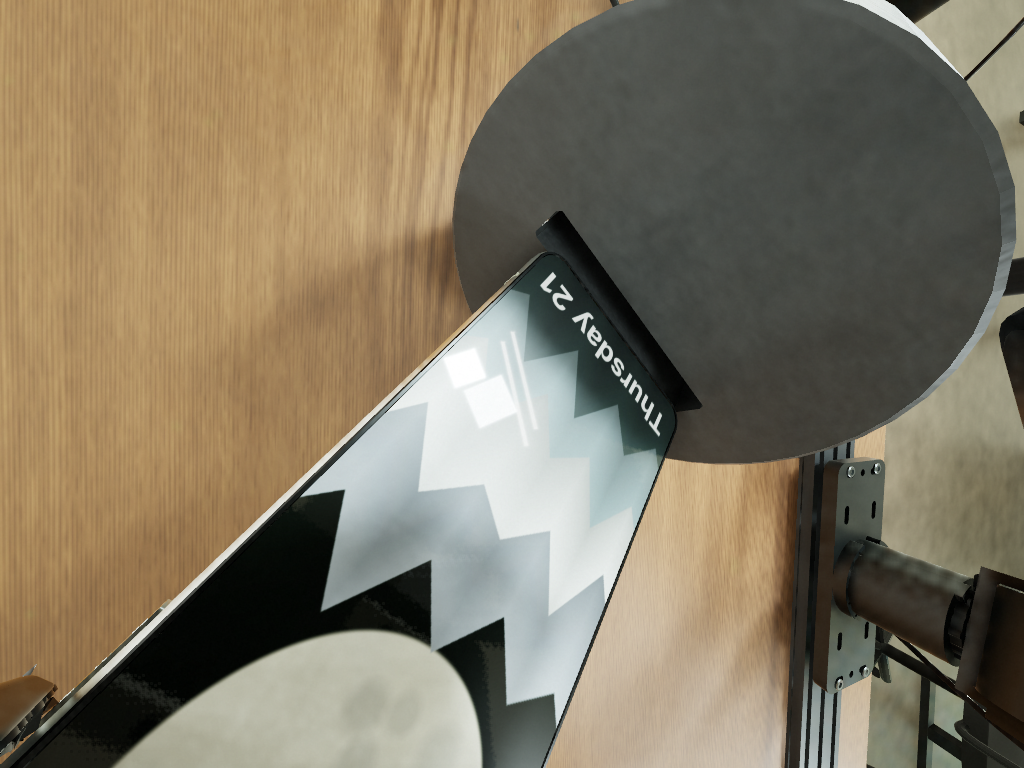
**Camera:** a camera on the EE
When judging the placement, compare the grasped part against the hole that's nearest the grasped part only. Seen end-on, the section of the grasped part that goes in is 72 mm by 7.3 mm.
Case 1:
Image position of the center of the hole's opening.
[623, 324]
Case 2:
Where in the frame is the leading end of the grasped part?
[615, 339]
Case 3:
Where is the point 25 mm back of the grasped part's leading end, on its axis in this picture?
[581, 393]
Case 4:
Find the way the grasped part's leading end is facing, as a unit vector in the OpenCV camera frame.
[0.54, -0.68, 0.50]
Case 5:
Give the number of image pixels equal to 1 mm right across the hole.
3.3
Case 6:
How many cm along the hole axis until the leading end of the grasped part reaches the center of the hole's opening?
0.2 cm
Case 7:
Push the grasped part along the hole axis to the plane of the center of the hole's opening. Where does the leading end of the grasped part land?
[618, 334]
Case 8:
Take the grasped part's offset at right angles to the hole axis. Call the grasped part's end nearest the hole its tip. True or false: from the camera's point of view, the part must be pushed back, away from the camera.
False
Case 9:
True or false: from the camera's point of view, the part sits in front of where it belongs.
False
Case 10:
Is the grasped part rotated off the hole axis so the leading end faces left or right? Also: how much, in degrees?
0.1° right
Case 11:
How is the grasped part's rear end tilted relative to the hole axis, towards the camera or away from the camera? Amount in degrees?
0.8° away
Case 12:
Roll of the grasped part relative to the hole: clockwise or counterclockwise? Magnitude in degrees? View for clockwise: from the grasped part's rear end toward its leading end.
0.9° clockwise
